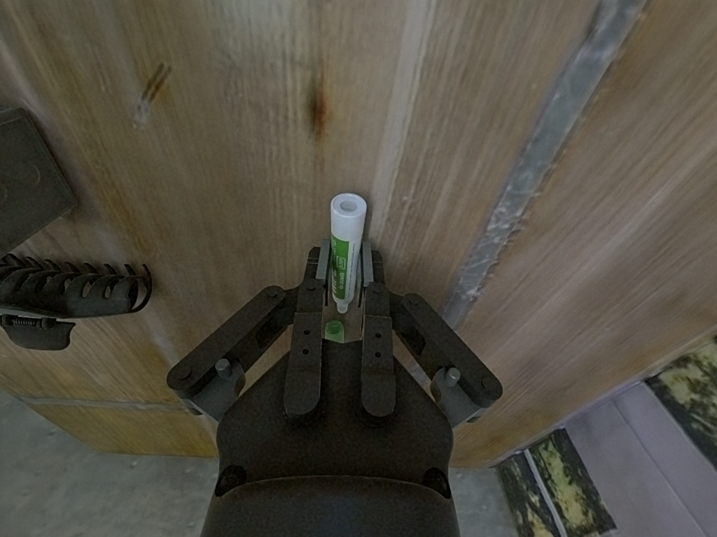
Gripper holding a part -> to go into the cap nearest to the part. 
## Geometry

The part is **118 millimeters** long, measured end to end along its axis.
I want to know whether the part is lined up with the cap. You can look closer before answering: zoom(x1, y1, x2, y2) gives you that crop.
zoom(290, 260, 390, 360)
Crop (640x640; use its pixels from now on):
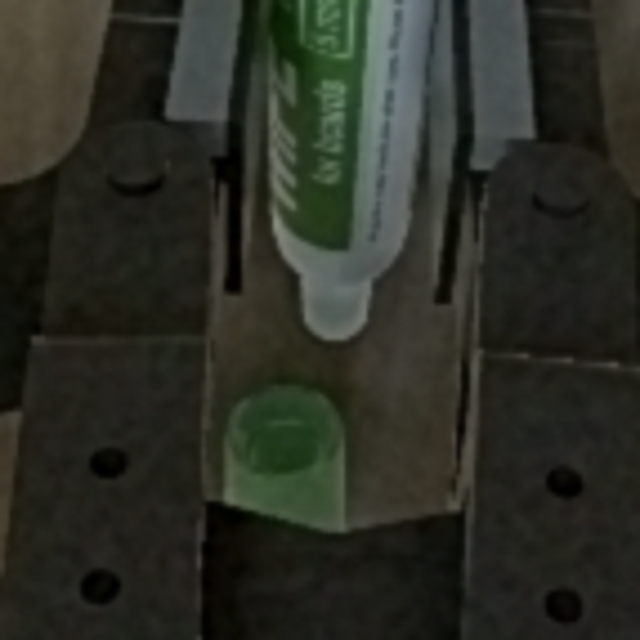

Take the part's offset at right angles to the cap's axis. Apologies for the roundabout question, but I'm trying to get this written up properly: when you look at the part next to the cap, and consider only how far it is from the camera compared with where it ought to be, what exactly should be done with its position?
Move it closer to the camera

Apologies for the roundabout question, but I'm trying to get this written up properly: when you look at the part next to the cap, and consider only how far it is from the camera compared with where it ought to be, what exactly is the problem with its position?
It's too far from the camera

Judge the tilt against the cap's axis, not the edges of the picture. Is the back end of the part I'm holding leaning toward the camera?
Yes.

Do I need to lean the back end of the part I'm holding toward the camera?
No.

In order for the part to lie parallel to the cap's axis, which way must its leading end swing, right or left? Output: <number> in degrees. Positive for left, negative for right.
-0.9

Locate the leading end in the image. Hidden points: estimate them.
(326, 339)

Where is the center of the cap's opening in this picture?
(285, 430)

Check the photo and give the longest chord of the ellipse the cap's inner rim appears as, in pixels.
101

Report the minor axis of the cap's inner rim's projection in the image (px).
83

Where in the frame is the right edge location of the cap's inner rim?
(335, 430)

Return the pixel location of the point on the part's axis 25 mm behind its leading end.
(331, 241)

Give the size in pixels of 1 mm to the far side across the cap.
6.2

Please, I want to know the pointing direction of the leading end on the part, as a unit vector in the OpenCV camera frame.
[-0.08, 0.59, 0.80]

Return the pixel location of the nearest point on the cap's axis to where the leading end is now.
(284, 366)

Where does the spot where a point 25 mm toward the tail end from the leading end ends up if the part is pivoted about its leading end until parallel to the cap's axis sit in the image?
(328, 209)

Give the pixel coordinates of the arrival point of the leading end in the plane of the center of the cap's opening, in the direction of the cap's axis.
(325, 403)

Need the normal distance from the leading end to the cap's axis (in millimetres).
7
